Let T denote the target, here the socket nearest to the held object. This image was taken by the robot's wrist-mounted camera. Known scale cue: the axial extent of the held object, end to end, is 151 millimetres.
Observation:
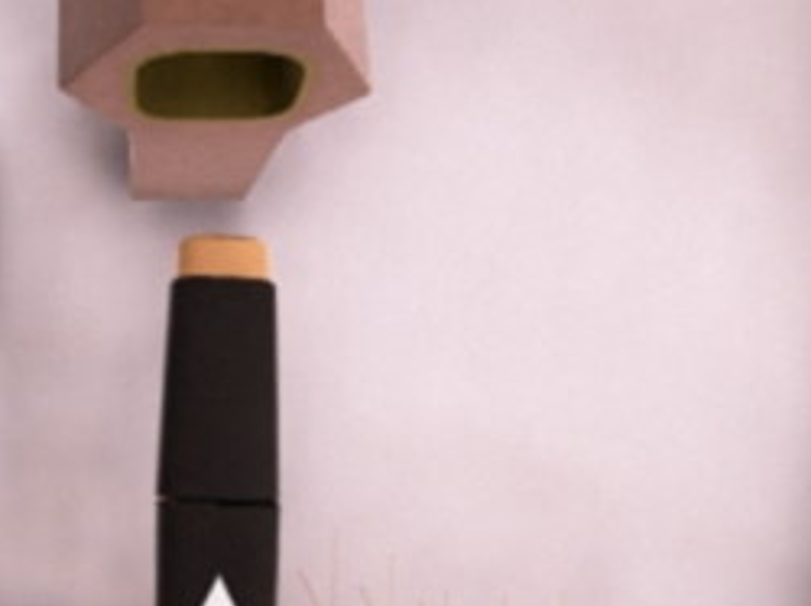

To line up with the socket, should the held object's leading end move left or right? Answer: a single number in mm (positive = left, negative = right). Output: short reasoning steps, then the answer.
Leading end at (222, 245), socket at (218, 88)
Gap along the axis ≈ 20.4 mm
Pushed straight in, it lands at (215, 89)
Its miss has a component of 2.4 px left
Scale that way ≈ 8.32 px/mm
Offset = 2.4 / 8.32 = 0.3 mm
=> -0.3
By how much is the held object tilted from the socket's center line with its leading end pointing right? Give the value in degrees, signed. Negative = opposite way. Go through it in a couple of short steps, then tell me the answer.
Leading end at (222, 245)
30 mm back along its center line: (216, 500)
If it were straight, that would be at (231, 500)
The difference has a component of 14.9 px left
At about 8.7 px/mm, that's 14.9 / 8.7 = 1.7 mm
Its rear end leans asin(1.7 / 30) = 3° that way, so its leading end points right
=> 3
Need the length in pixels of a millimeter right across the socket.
8.3
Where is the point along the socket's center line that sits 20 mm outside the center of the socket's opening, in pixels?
(224, 241)
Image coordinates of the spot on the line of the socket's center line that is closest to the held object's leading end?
(224, 244)
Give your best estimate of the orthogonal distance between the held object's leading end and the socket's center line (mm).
0.4 mm
